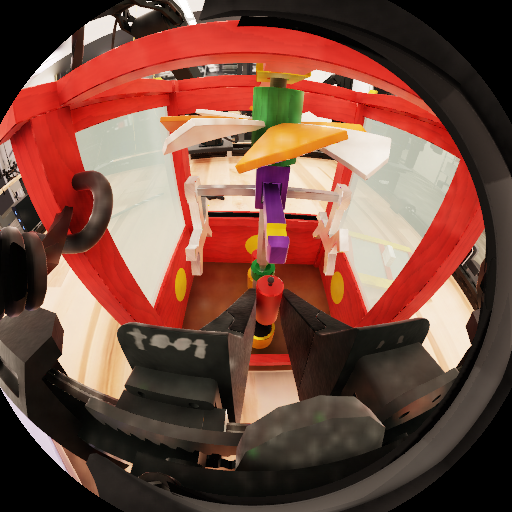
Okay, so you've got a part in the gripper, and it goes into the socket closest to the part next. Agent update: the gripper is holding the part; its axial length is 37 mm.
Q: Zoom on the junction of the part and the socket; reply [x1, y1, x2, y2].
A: [220, 240, 320, 340]
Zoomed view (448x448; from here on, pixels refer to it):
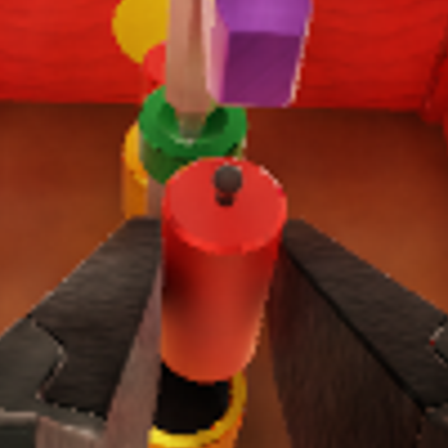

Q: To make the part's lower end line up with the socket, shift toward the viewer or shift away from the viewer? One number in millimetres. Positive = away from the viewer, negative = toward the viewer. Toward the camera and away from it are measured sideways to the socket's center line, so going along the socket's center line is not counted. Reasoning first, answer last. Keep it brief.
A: Lower end at (205, 340), socket at (181, 389)
Gap along the axis ≈ 12.9 mm
Pushed straight in, it lands at (199, 379)
Its miss has a component of 12.4 px away from the viewer
Scale that way ≈ 5.84 px/mm
Offset = 12.4 / 5.84 = 2.1 mm
Answer: -2.1

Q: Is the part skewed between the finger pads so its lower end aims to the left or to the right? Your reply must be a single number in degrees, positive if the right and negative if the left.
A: 0

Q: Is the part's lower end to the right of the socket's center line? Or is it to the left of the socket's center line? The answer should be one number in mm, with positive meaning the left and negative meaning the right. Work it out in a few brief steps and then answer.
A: Lower end at (205, 340), socket at (181, 389)
Gap along the axis ≈ 12.9 mm
Pushed straight in, it lands at (199, 379)
Its miss has a component of 16.0 px to the right
Scale that way ≈ 6.58 px/mm
Offset = 16.0 / 6.58 = 2.4 mm
Answer: -2.4

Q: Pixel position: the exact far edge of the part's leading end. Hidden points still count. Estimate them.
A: (211, 299)

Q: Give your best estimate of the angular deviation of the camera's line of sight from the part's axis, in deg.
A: 30°

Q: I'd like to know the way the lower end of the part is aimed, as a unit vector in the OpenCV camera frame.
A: [-0.03, 0.73, 0.68]

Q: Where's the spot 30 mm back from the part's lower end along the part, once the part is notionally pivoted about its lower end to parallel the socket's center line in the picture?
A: (225, 216)

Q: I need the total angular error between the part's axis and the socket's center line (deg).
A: 2°
